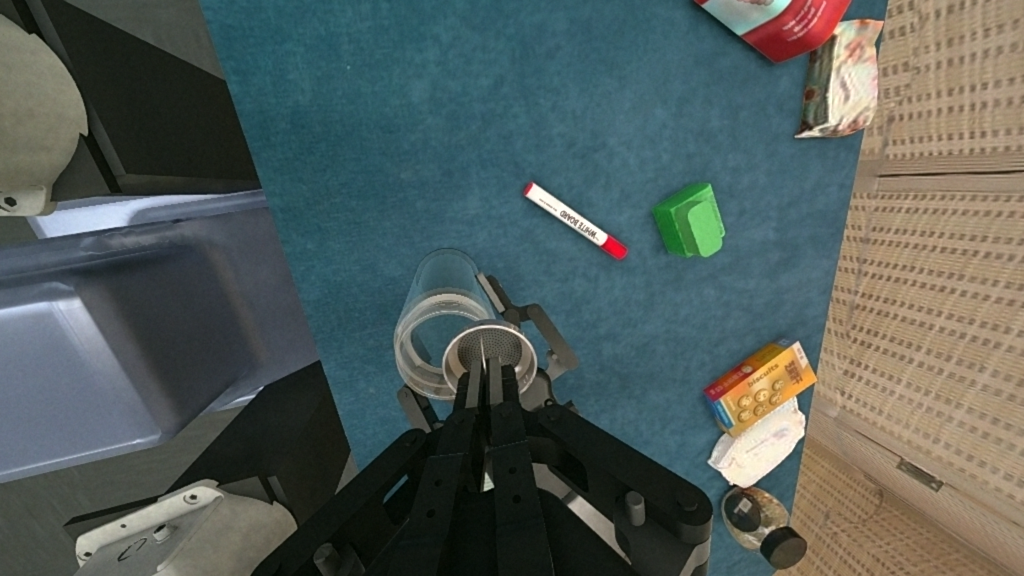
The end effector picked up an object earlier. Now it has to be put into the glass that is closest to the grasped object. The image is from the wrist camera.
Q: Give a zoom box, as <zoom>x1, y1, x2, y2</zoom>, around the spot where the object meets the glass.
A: <zoom>360, 240, 610, 490</zoom>
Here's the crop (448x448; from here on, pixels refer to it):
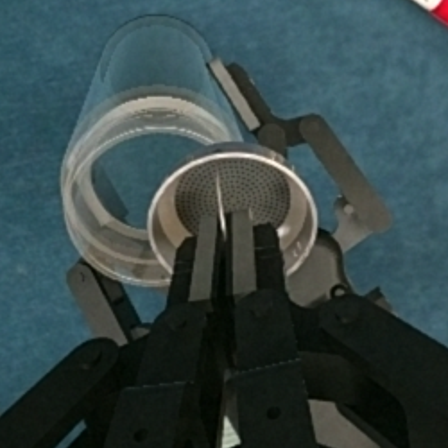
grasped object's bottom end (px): [233, 200]
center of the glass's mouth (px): [158, 209]
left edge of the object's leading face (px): [167, 206]
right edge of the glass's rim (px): [239, 196]
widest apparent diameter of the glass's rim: 166 px
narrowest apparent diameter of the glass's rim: 144 px
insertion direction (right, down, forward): [-0.19, -0.28, 0.94]
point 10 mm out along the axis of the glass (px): [158, 224]
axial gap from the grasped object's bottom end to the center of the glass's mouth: 13 mm
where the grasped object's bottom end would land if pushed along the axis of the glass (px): [228, 182]

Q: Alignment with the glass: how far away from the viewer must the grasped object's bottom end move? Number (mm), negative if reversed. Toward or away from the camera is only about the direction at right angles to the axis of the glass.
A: 6

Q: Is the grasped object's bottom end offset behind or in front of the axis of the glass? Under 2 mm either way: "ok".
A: in front

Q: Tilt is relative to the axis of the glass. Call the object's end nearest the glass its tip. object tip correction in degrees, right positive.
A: -7

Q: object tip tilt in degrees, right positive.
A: 7

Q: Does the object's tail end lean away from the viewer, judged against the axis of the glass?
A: yes
